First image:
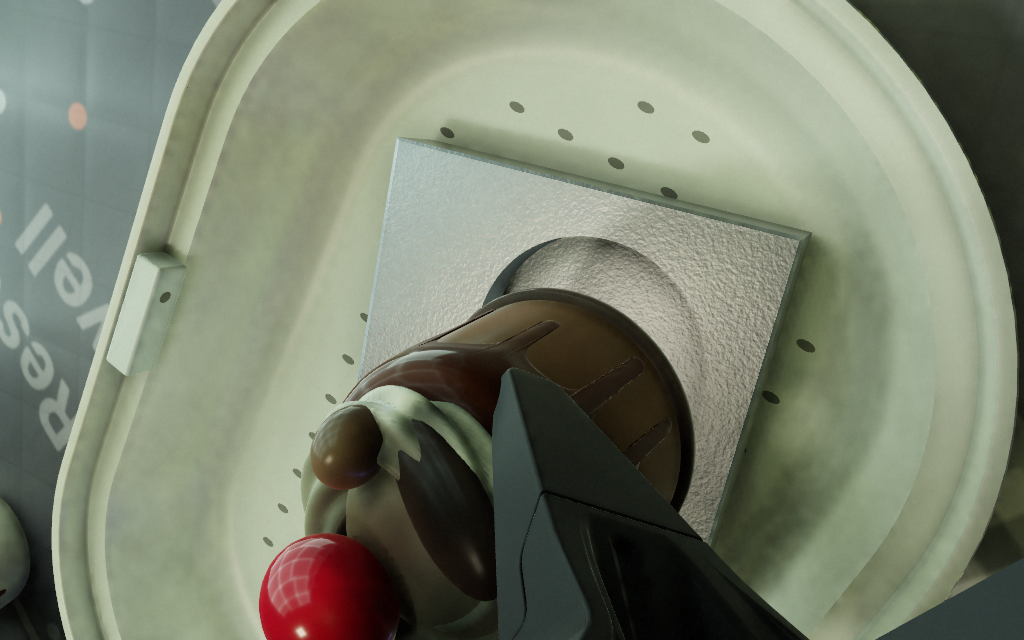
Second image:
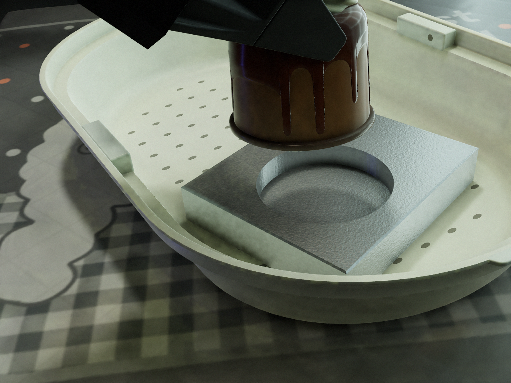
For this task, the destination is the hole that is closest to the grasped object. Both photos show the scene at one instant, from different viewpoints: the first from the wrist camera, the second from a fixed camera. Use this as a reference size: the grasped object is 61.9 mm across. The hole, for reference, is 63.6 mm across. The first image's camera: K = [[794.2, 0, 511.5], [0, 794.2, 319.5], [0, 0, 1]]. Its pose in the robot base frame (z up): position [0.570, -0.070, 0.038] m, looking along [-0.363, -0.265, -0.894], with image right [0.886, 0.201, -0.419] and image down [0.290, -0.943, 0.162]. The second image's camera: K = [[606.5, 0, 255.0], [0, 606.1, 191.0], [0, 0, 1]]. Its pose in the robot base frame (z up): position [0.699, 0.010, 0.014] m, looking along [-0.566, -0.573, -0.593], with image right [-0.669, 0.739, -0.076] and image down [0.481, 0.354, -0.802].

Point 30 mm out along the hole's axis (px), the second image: (323, 125)
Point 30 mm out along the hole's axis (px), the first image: (538, 385)
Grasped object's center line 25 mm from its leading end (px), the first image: (500, 467)
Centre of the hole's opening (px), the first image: (583, 358)
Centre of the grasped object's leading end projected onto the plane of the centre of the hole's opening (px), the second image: (303, 185)
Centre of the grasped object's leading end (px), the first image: (560, 425)
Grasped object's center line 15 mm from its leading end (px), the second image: (300, 88)
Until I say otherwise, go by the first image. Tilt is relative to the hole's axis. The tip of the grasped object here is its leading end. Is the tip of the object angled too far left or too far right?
Too far right
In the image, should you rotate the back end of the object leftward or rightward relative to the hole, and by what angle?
Rightward, 6°
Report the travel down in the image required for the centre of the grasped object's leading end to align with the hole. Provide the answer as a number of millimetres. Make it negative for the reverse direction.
-7.1
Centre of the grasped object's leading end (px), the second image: (301, 121)
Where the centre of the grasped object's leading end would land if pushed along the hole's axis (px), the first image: (609, 388)
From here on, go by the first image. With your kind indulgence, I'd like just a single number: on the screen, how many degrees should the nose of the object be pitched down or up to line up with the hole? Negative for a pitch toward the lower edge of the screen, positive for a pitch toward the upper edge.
-3°
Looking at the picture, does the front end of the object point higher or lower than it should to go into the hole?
higher
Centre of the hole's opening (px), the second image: (324, 180)
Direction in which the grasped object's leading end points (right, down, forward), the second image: [0.07, 0.87, 0.49]
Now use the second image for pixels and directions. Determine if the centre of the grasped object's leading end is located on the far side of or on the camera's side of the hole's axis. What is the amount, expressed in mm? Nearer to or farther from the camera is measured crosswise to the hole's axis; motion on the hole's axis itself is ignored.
3.4 mm to the camera's side
